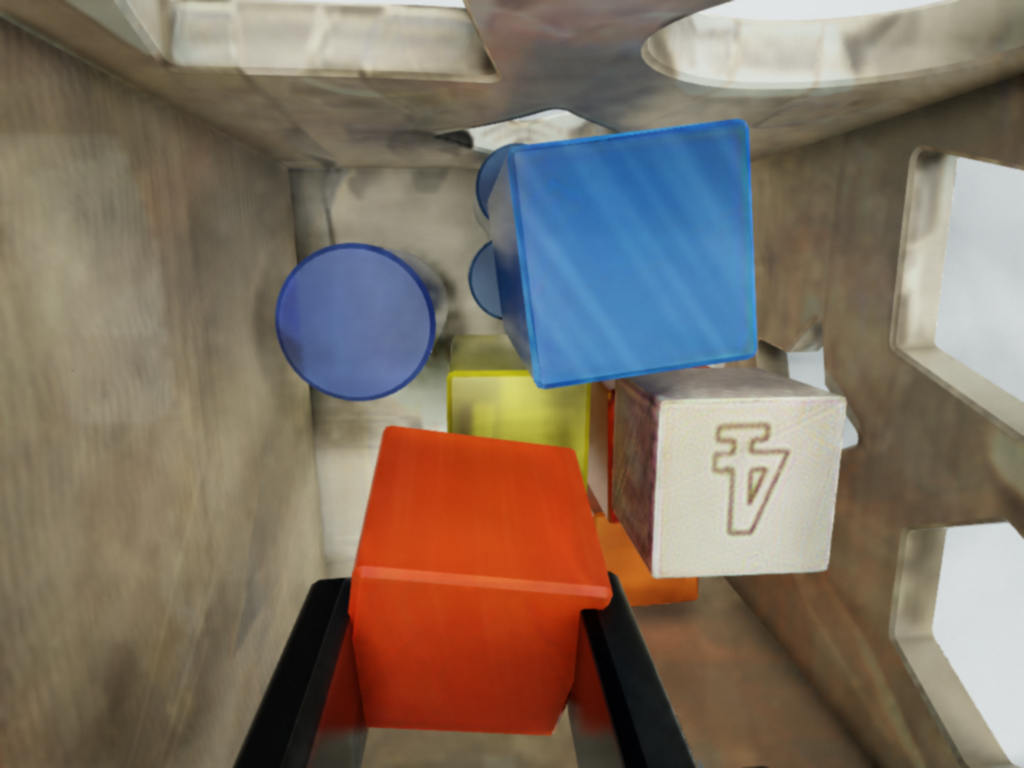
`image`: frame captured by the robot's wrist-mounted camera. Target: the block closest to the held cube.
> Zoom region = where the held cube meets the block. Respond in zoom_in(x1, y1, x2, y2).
zoom_in(270, 240, 690, 660)
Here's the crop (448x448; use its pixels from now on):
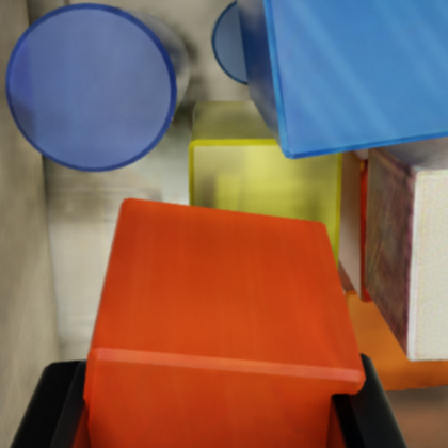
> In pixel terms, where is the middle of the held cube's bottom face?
[210, 285]
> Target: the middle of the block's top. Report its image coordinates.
[265, 215]
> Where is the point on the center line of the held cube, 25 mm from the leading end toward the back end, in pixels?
[210, 435]
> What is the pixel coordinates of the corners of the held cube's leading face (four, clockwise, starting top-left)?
[121, 193], [327, 219], [283, 360], [104, 344]
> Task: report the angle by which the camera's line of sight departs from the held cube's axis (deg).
42.1°
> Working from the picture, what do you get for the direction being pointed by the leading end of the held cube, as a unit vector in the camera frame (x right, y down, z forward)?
[-0.07, -0.50, 0.86]
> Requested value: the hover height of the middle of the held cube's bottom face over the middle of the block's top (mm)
23 mm
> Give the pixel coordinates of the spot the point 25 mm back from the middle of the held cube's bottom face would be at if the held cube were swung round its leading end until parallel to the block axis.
[211, 379]
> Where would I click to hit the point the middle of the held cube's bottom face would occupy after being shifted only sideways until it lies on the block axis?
[280, 261]
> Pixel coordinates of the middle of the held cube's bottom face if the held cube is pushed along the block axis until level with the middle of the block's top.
[209, 234]
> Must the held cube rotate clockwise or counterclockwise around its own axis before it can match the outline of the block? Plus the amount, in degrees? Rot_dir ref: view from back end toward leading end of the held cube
Counterclockwise, 9.7°
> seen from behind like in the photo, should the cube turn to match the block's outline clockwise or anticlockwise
anticlockwise
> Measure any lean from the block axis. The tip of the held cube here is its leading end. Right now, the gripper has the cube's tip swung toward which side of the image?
Right
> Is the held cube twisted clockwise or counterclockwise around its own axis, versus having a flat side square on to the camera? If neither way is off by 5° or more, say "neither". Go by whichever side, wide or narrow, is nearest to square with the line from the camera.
Clockwise
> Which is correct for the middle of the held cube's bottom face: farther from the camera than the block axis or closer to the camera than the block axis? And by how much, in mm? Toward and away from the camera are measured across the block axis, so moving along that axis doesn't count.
Farther, 2 mm
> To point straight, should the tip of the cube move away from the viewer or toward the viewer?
away
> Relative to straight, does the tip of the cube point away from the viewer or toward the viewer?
toward
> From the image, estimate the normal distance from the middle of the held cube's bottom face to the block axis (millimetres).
11 mm
